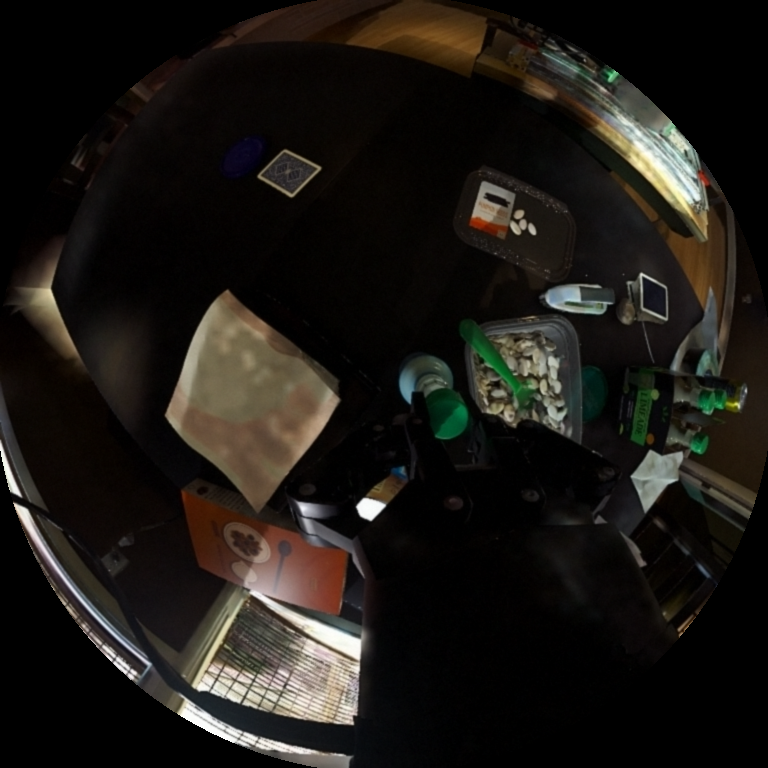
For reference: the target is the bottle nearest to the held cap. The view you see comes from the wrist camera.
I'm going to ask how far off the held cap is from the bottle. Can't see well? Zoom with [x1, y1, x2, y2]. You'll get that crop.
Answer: [400, 360, 500, 460]
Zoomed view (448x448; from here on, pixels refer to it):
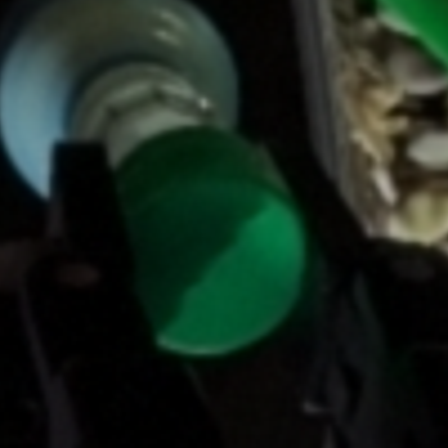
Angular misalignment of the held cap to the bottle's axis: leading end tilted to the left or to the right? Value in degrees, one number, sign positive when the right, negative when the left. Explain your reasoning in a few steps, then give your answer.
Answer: Leading end at (190, 211)
10 mm back along its center line: (203, 240)
If it were straight, that would be at (202, 229)
The difference has a component of 1.5 px to the right
At about 7.6 px/mm, that's 1.5 / 7.6 = 0.2 mm
Its rear end leans asin(0.2 / 10) = 1° that way, so its leading end points to the left
Answer: -1
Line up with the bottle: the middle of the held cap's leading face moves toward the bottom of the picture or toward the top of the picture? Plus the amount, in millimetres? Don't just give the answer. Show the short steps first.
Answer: Leading end at (190, 211), bottle at (166, 171)
Gap along the axis ≈ 7.0 mm
Pushed straight on, it lands at (182, 200)
Its miss has a component of 28.4 px toward the bottom of the picture
Scale that way ≈ 6.91 px/mm
Offset = 28.4 / 6.91 = 4.1 mm
Answer: Up, 4.1 mm
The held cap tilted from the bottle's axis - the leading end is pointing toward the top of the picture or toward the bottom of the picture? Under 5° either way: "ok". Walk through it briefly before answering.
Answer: Leading end at (190, 211)
10 mm back along its center line: (203, 240)
If it were straight, that would be at (202, 229)
The difference has a component of 11.3 px toward the bottom of the picture
At about 7.53 px/mm, that's 11.3 / 7.53 = 1.5 mm
Its rear end leans asin(1.5 / 10) = 9° that way, so its leading end points toward the top of the picture
Answer: Up
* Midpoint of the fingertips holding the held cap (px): (176, 204)
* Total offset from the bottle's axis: 4.8 mm
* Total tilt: 9°
